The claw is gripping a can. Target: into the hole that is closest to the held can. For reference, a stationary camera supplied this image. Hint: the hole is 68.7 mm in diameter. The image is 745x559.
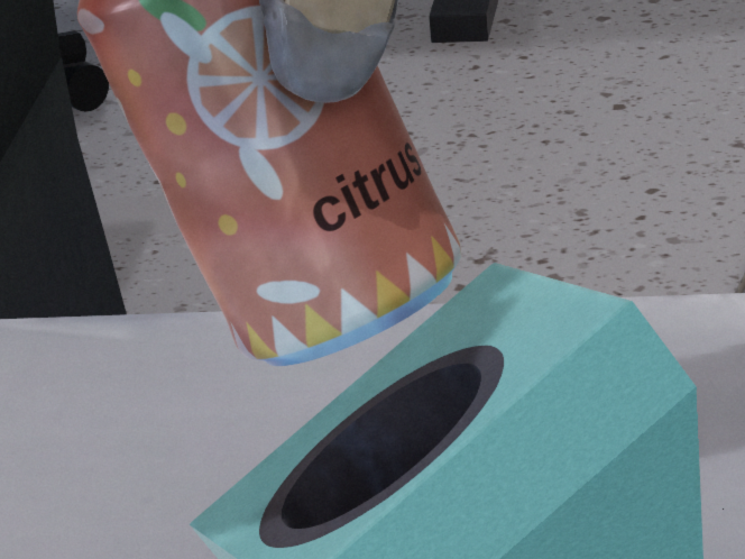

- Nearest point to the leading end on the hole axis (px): (316, 364)

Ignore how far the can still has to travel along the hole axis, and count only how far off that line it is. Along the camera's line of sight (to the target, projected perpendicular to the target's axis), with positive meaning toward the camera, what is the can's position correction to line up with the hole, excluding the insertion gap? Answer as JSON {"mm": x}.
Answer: {"mm": 6.9}

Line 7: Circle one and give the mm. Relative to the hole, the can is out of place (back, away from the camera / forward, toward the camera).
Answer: Back, away from the camera, 6.9 mm
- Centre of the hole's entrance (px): (380, 445)

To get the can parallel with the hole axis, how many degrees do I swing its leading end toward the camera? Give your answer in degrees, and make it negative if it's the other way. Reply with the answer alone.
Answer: -1.7

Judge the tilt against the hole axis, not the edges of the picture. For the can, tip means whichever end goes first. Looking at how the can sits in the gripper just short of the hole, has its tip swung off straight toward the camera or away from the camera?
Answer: Its tip has swung 1.7° toward the camera.
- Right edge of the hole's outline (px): (478, 367)

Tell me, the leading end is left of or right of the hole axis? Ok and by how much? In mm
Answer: 16.9 mm right

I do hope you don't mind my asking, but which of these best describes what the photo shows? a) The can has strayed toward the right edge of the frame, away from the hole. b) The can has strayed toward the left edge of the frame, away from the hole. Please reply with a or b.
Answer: a
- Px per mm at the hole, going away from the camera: 1.1
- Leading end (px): (360, 321)
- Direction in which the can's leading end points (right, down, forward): [0.40, 0.86, 0.31]
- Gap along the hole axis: 29.4 mm
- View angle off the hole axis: 73.1 degrees

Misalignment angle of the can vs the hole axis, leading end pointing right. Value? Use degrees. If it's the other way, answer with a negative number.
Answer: -12.7

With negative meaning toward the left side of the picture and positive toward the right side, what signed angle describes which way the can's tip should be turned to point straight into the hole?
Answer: +12.7°
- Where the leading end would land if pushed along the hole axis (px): (423, 401)
